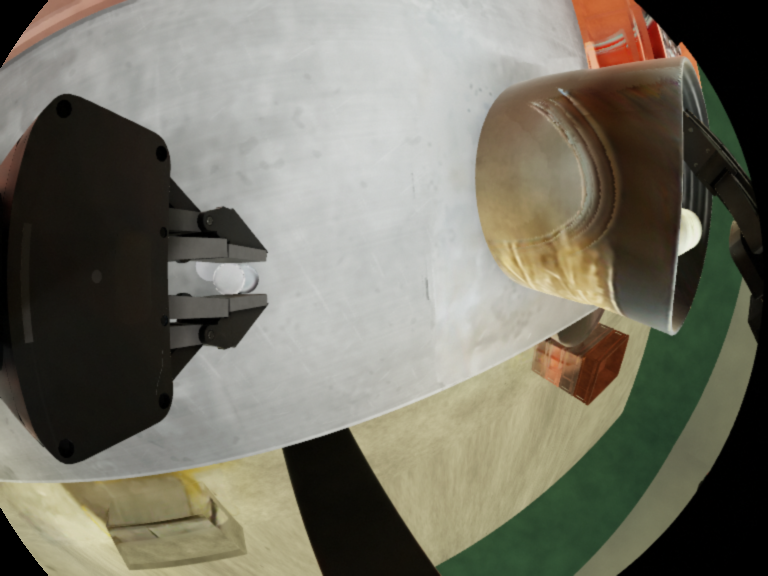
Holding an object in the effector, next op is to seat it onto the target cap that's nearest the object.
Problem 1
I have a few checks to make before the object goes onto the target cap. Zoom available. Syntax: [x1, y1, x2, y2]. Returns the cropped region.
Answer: [190, 200, 290, 300]
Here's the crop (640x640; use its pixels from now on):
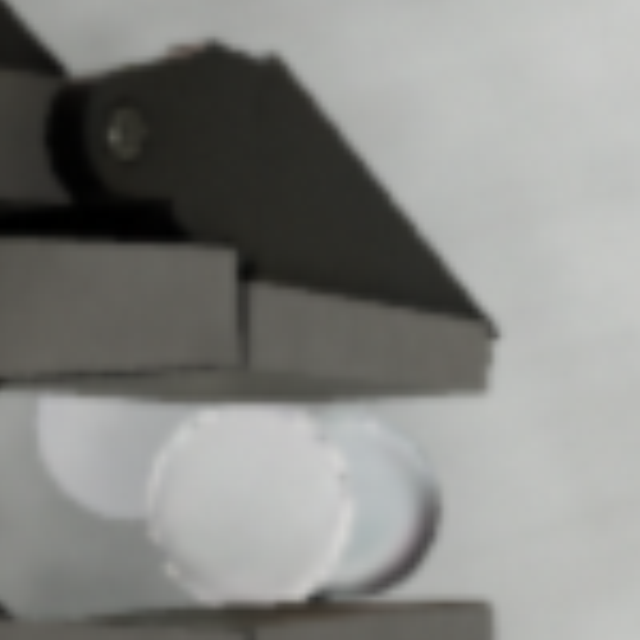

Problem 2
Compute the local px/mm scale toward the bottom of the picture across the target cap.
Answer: 9.7

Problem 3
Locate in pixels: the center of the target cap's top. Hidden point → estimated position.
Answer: [347, 510]

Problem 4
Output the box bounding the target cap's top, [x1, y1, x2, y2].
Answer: [254, 416, 440, 602]

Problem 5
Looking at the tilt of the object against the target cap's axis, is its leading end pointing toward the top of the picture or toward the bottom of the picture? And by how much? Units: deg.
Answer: Unclear from this view: probably between 6.0° up and 25.0° down. I'd look again from closer, or from another side.

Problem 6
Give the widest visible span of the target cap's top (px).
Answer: 189

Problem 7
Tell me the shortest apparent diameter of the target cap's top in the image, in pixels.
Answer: 186

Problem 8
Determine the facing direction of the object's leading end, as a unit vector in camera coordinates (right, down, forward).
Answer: [-0.47, -0.06, 0.88]

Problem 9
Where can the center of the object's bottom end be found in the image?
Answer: [251, 505]

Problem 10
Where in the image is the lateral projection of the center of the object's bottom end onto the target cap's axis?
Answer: [345, 560]

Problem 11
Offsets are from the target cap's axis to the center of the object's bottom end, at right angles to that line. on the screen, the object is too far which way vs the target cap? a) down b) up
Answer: b

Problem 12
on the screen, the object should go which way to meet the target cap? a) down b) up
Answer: a

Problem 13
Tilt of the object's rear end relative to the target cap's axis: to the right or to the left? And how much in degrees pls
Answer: Can't tell exactly from this view: somewhere between 21.0° left and 10.0° right. A closer look or another angle would help.

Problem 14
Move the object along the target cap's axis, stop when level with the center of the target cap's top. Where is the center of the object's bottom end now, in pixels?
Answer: [262, 459]

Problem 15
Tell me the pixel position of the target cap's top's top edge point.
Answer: [335, 415]

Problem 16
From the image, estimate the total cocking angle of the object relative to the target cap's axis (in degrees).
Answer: 12.8
